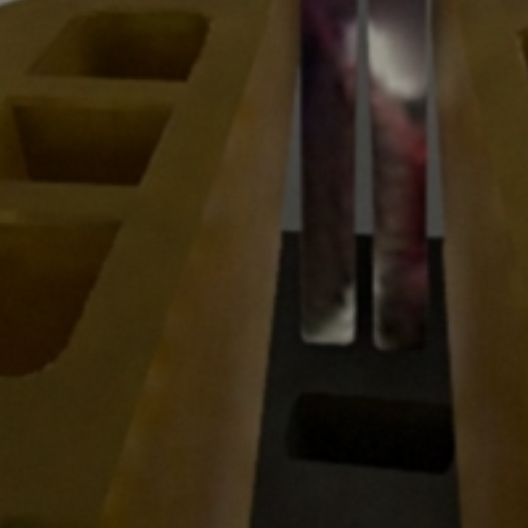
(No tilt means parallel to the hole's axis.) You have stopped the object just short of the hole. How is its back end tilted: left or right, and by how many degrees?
Right, 8°
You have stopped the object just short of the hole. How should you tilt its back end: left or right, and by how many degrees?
Left, 8°
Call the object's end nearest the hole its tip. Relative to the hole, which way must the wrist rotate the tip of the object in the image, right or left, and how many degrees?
Right, 8 degrees
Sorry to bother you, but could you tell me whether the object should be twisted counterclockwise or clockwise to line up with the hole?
Clockwise
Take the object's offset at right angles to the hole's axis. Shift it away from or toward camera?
Toward
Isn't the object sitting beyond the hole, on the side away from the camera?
Yes
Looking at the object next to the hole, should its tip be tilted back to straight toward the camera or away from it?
Its tip should be tilted back toward the camera.
